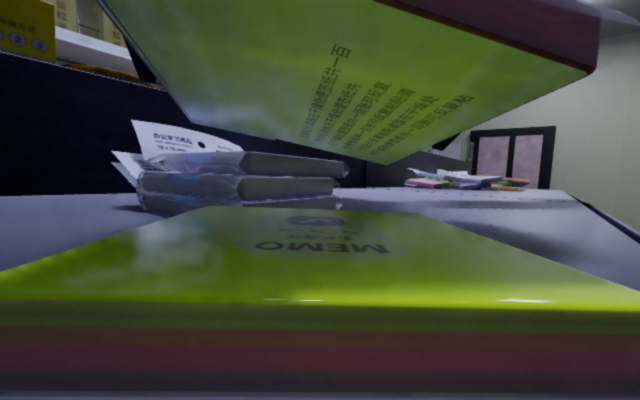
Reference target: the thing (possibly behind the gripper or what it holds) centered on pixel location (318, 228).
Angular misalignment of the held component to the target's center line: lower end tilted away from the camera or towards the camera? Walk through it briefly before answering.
Lower end at (305,106)
10 mm back along its center line: (313,70)
If it were straight, that would be at (307,66)
The difference has a component of 2.5 px away from the camera
At about 1.4 px/mm, that's 2.5 / 1.4 = 1.8 mm
Its upper end leans asin(1.8 / 10) = 10° that way, so its lower end points towards the camera
Answer: Towards

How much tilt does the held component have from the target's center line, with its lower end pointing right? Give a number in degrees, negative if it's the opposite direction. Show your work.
Lower end at (305,106)
10 mm back along its center line: (313,70)
If it were straight, that would be at (307,66)
The difference has a component of 6.1 px right
At about 3.87 px/mm, that's 6.1 / 3.87 = 1.6 mm
Its upper end leans asin(1.6 / 10) = 9° that way, so its lower end points left
Answer: -9

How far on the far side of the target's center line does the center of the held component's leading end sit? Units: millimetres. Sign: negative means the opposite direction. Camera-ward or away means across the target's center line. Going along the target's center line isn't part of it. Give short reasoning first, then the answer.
Lower end at (305,106), target at (318,228)
Gap along the axis ≈ 30.0 mm
Pushed straight on, it lands at (301,221)
Its miss has a component of 7.2 px away from the camera
Scale that way ≈ 0.7 px/mm
Offset = 7.2 / 0.7 = 10.3 mm
Answer: 10.3

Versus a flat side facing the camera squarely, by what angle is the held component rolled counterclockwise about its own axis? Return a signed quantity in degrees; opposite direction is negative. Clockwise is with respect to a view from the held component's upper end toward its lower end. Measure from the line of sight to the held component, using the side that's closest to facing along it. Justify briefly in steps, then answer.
Across its lower end, its midline runs from (142,63) to (443,142)
Square to the camera, that would run from (145,67) to (447,140)
So it's rolled about 3° counterclockwise
Answer: 3

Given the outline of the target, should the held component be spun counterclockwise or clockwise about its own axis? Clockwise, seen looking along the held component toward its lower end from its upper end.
Clockwise
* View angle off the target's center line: 79°
